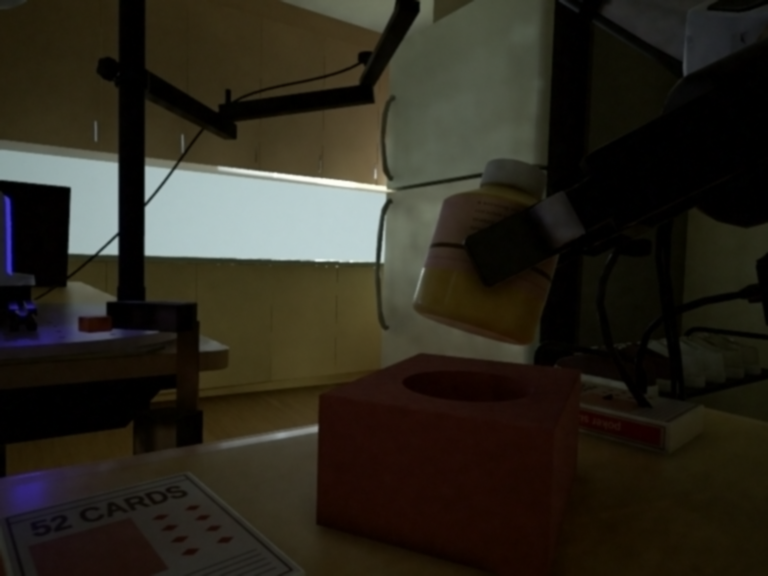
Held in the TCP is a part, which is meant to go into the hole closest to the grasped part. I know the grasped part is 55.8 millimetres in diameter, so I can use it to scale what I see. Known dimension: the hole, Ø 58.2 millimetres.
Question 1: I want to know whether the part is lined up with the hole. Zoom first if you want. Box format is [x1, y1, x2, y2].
[250, 60, 690, 500]
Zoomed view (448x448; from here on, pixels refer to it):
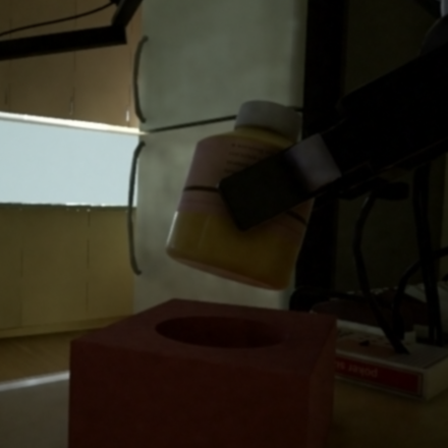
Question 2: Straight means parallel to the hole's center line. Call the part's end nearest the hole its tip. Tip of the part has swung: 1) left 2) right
1
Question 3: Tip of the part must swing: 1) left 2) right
2
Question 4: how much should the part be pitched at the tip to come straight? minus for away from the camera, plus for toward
-11.5°
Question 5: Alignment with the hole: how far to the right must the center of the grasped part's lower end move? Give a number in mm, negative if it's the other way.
0
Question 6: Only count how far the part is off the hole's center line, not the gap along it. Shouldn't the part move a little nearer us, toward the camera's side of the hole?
No
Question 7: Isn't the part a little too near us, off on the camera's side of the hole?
Yes
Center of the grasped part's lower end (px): (223, 274)
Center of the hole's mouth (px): (220, 330)
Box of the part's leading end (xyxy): [165, 255, 284, 292]
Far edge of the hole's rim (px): (221, 316)
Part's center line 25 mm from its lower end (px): (240, 219)
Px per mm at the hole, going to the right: 2.3
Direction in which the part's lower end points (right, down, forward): [-0.30, 0.95, -0.10]
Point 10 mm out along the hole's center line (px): (221, 307)
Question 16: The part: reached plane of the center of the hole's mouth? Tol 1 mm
No
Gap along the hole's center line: 25 mm
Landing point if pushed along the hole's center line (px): (221, 332)
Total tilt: 18.2°
